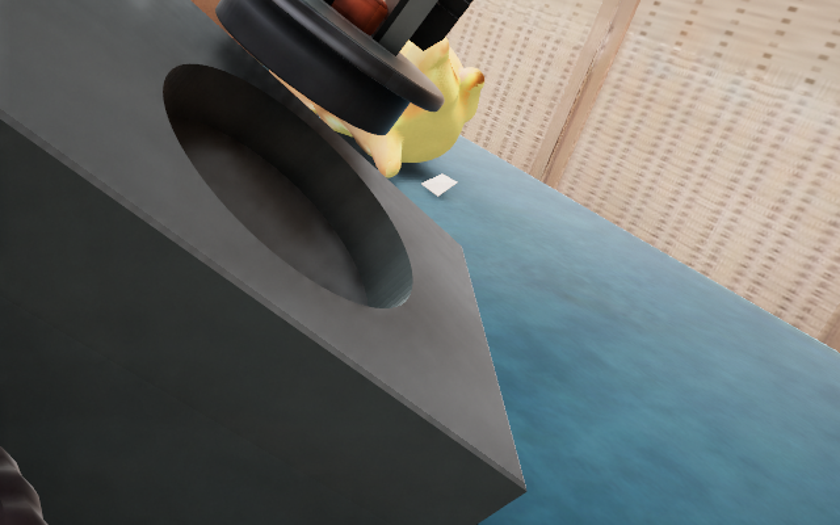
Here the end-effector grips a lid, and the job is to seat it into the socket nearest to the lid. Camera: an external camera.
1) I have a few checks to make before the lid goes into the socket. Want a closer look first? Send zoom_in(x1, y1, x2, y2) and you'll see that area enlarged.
zoom_in(10, 0, 510, 500)
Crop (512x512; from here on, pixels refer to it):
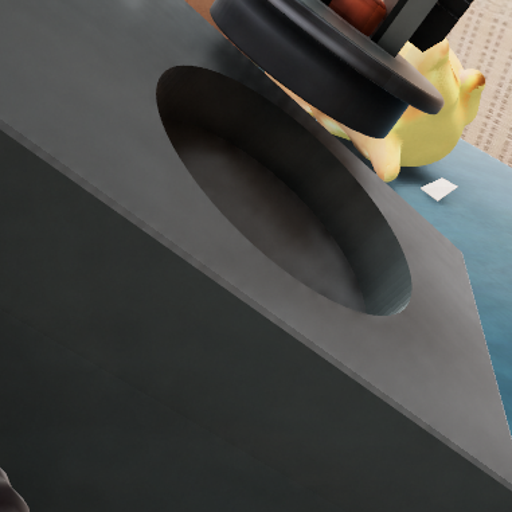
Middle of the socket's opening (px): (300, 187)
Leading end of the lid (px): (302, 74)
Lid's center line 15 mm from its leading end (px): (338, 21)
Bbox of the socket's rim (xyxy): [156, 65, 411, 315]
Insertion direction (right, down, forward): [-0.72, 0.62, 0.31]
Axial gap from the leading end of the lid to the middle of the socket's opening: 9.5 mm
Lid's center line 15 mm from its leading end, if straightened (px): (345, 28)
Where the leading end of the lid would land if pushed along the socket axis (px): (277, 102)
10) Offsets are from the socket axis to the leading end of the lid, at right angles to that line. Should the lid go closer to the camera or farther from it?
Closer
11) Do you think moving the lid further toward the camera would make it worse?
No
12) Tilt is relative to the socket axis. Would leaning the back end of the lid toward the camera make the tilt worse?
No
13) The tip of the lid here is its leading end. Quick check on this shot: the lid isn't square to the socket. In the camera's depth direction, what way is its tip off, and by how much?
Toward the camera, 3°
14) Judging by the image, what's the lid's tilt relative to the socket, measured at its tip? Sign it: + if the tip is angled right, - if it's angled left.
9°
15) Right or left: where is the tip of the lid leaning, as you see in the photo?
right
